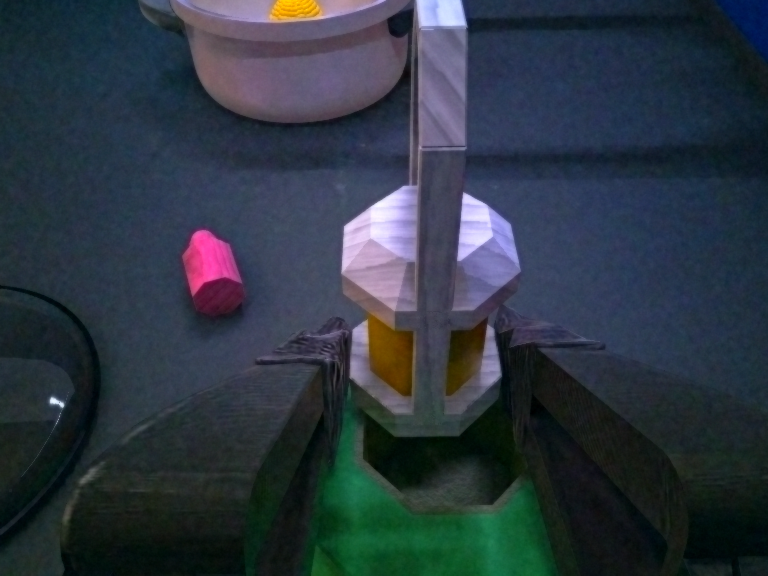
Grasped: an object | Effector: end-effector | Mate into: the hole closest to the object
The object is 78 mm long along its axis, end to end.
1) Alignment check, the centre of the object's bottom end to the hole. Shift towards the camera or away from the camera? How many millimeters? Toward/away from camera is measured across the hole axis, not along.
6.5 mm towards
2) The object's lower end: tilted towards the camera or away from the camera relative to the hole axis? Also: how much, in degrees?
1° towards
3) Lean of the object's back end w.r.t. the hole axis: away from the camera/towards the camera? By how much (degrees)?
1° away
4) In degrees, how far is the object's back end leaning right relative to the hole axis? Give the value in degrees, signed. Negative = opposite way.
0
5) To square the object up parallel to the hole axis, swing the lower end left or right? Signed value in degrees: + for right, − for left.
0
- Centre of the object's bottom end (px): [423, 376]
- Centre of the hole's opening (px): [447, 426]
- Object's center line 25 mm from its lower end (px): [427, 292]
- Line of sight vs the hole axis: 33°
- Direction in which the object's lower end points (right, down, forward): [0.01, 0.71, 0.70]
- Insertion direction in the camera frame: [0.02, 0.70, 0.71]
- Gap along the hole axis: 8.4 mm
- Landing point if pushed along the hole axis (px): [422, 399]
